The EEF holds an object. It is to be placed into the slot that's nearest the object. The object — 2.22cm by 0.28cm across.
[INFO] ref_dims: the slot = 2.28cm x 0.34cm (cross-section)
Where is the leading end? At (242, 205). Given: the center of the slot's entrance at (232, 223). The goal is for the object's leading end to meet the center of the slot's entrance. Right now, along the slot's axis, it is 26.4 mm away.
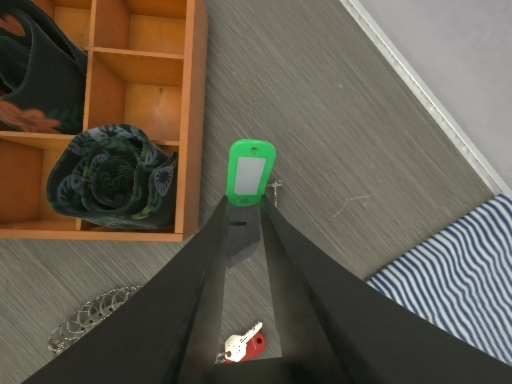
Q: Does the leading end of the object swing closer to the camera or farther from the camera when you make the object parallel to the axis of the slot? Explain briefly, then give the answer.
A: Leading end at (242, 205)
30 mm back along its center line: (249, 172)
If it were straight, that would be at (248, 173)
The difference has a component of 1.2 px farther from the camera
At about 1.36 px/mm, that's 1.2 / 1.36 = 0.9 mm
Its tail end leans asin(0.9 / 30) = 2° that way, so its leading end points closer to the camera
So: Farther

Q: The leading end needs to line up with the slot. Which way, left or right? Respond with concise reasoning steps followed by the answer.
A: Leading end at (242, 205), slot at (232, 223)
Gap along the axis ≈ 26.4 mm
Pushed straight in, it lands at (239, 223)
Its miss has a component of 6.9 px right
Scale that way ≈ 1.3 px/mm
Offset = 6.9 / 1.3 = 5.3 mm
So: Left

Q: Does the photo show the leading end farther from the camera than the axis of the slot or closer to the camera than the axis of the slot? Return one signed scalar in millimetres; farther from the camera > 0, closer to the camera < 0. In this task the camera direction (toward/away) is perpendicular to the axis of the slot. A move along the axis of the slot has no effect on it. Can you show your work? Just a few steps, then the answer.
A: Leading end at (242, 205), slot at (232, 223)
Gap along the axis ≈ 26.4 mm
Pushed straight in, it lands at (239, 223)
Its miss has a component of 0.7 px farther from the camera
Scale that way ≈ 1.17 px/mm
Offset = 0.7 / 1.17 = 0.6 mm
So: 0.6

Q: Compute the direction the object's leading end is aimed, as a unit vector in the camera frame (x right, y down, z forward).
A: [-0.17, 0.63, 0.76]
